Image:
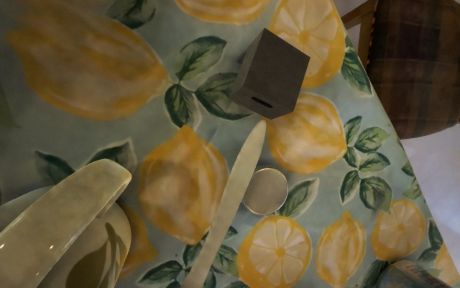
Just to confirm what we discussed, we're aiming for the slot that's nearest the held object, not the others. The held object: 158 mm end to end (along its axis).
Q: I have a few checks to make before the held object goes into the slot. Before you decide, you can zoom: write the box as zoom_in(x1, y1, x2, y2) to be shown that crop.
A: zoom_in(170, 50, 310, 190)
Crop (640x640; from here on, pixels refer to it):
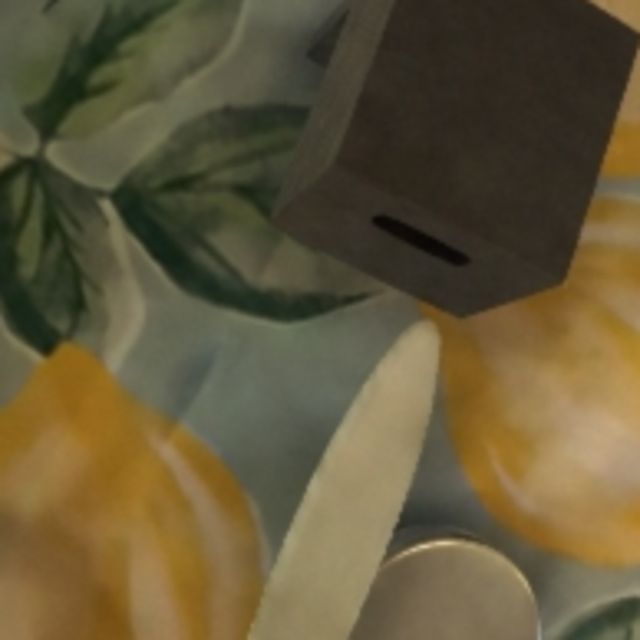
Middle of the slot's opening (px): [421, 241]
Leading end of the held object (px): [429, 320]
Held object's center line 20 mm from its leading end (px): [366, 470]
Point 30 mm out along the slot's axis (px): [339, 475]
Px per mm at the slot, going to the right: 8.4
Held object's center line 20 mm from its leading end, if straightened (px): [377, 473]
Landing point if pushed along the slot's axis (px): [449, 264]
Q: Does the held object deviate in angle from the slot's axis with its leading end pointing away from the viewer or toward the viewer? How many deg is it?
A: 10° toward
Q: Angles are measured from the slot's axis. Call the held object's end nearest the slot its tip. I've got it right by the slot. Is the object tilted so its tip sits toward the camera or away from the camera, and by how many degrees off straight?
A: Tip toward the camera, 10°
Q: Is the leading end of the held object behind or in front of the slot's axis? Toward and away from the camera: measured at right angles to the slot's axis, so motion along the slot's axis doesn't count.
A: Behind
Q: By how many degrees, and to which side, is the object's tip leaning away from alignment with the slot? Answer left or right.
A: 4 degrees, right
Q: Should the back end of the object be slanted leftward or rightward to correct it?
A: It should be slanted rightward.
